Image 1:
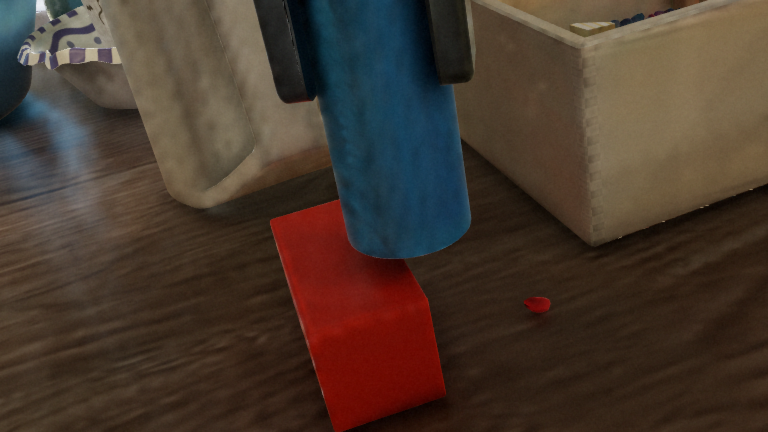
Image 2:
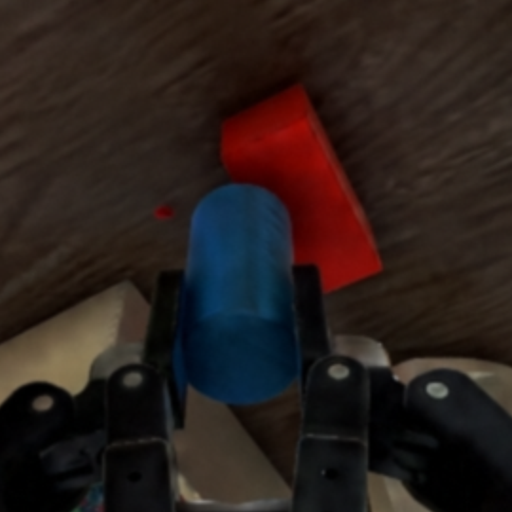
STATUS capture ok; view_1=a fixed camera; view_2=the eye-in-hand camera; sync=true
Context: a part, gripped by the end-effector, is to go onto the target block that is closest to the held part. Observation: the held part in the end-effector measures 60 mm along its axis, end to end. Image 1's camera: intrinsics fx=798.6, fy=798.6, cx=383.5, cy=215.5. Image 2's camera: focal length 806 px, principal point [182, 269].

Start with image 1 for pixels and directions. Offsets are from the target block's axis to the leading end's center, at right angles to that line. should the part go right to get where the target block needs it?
no

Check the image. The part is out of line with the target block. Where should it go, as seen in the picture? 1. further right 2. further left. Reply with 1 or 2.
2

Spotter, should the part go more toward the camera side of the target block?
No

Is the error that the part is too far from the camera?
No

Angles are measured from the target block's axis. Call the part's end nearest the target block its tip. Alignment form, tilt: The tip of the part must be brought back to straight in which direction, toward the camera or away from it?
The tip must be brought back 3° away from the camera.

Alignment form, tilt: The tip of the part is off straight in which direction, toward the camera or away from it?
The tip is off straight by 3° toward the camera.
